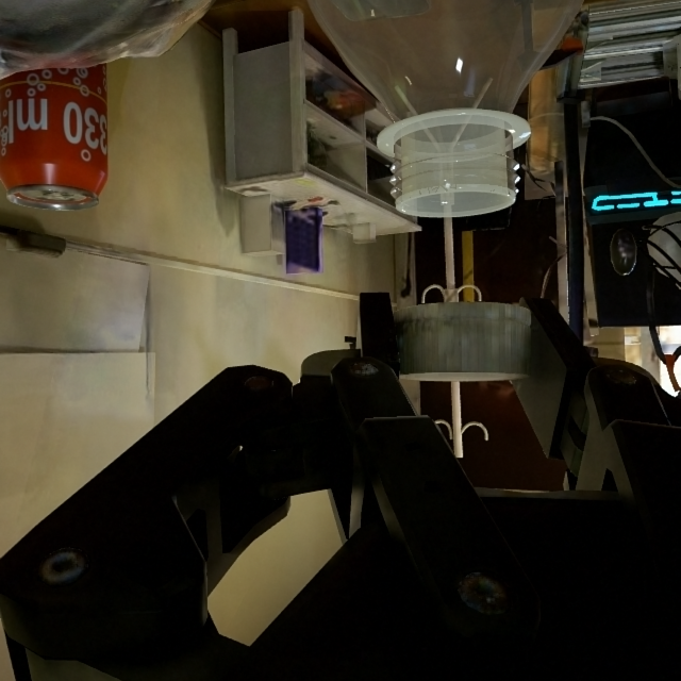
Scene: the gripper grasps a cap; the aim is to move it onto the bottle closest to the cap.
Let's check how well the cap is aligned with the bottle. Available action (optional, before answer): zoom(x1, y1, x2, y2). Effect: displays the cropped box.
zoom(340, 160, 650, 470)
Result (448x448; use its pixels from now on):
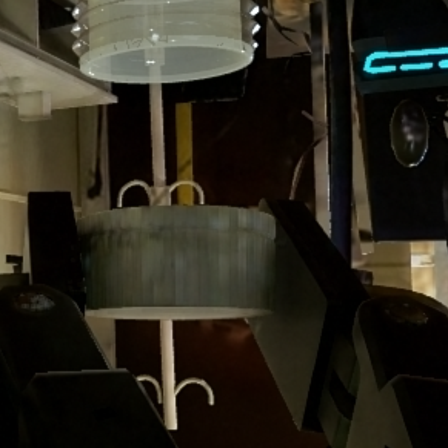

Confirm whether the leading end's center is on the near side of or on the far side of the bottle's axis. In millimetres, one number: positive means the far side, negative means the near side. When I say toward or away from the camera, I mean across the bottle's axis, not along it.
11

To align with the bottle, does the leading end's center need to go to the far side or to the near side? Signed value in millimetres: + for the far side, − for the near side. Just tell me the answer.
-11

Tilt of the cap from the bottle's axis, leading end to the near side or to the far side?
far side

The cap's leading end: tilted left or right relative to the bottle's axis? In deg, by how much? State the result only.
1.1 deg right

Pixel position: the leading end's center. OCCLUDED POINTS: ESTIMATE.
[173, 220]

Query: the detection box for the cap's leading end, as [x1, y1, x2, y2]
[76, 203, 274, 235]

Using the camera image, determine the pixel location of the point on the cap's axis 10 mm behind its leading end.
[174, 284]

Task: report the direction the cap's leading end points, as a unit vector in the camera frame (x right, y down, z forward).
[0.01, -0.99, 0.12]

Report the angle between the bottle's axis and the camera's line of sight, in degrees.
77.8

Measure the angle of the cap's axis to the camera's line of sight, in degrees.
80.7

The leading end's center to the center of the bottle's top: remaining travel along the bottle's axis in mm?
22 mm

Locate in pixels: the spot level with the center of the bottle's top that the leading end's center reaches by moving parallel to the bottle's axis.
[169, 80]

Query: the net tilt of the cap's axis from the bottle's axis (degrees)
5.6
